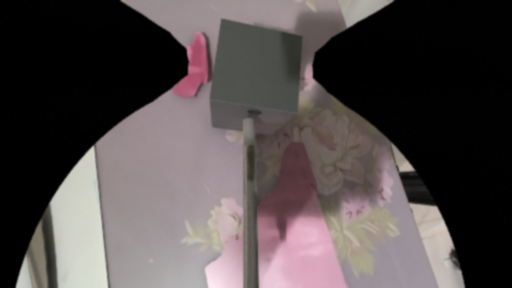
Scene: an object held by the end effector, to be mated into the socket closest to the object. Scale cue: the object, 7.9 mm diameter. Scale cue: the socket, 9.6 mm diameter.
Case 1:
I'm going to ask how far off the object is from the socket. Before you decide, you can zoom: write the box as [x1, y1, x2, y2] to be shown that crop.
[200, 70, 300, 170]
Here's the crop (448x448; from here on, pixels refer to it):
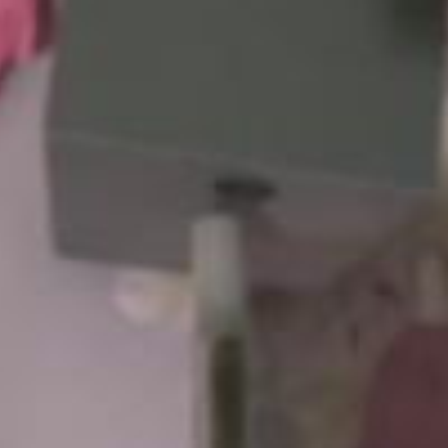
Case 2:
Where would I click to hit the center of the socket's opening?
(245, 189)
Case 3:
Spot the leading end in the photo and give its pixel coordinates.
(220, 225)
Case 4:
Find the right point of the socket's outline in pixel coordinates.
(277, 192)
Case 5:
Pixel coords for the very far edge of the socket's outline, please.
(244, 199)
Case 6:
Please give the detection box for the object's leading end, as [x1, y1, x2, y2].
[194, 213, 246, 238]
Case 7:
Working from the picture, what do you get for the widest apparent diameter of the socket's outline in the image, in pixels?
64 px
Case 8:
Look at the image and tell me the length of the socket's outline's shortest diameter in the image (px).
21 px
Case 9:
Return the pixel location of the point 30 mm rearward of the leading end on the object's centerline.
(222, 413)
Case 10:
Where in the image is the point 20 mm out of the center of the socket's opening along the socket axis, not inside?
(232, 317)
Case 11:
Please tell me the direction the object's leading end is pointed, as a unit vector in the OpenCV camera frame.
[-0.02, -0.93, 0.38]
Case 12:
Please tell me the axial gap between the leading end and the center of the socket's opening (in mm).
6 mm
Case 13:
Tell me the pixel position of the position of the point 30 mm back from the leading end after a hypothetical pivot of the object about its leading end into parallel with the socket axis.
(199, 420)
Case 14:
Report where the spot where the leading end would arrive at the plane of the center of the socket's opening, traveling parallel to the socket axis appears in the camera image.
(223, 191)
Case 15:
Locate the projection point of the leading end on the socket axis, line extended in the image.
(242, 224)
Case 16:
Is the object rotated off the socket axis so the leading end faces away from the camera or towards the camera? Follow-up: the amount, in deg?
away, 11.6°
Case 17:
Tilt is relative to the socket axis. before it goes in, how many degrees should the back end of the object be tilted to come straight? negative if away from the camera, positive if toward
-11.6°
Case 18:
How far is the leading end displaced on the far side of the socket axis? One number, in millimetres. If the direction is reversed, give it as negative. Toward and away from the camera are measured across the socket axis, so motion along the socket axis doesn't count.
2
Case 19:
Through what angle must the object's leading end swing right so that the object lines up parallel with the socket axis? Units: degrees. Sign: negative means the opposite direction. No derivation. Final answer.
6.1
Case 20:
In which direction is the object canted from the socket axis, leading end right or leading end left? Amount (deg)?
left, 6.1°
